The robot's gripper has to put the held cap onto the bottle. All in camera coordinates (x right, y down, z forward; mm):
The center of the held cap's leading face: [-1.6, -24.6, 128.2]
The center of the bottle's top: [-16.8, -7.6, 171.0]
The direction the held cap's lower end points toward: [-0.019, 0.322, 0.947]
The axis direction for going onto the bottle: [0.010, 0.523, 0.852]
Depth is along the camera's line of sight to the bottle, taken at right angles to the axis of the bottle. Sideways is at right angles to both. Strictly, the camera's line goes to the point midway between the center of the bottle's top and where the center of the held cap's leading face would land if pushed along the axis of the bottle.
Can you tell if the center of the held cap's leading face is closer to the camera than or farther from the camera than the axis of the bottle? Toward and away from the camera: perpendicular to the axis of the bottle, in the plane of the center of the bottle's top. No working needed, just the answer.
closer
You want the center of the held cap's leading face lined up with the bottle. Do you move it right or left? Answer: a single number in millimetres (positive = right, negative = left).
-14.7
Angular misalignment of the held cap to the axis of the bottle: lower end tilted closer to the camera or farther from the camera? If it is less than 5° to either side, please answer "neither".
farther
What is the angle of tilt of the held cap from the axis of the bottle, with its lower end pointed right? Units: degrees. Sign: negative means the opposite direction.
-0.2
